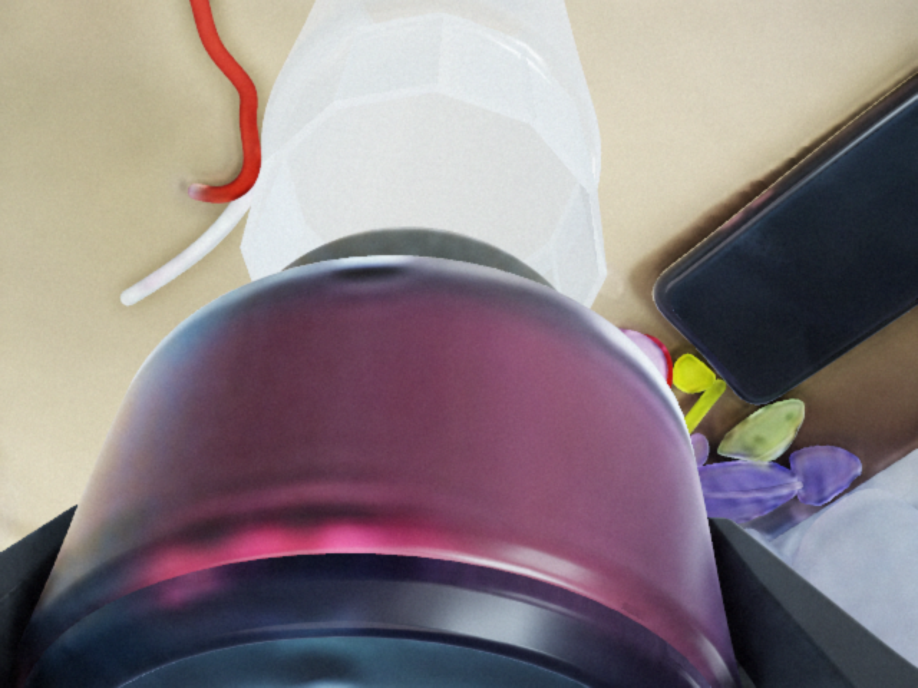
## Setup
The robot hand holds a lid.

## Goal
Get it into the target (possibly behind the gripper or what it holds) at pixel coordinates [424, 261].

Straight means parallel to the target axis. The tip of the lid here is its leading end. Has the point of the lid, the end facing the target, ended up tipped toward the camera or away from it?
Toward the camera
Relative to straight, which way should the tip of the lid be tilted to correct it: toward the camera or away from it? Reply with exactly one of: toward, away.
away
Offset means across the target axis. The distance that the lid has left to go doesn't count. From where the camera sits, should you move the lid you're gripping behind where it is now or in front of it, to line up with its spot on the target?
Behind
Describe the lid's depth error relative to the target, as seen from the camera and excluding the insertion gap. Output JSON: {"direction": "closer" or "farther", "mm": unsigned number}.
{"direction": "closer", "mm": 1.9}
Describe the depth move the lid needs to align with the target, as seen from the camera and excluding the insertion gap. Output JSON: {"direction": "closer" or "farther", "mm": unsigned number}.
{"direction": "farther", "mm": 1.9}
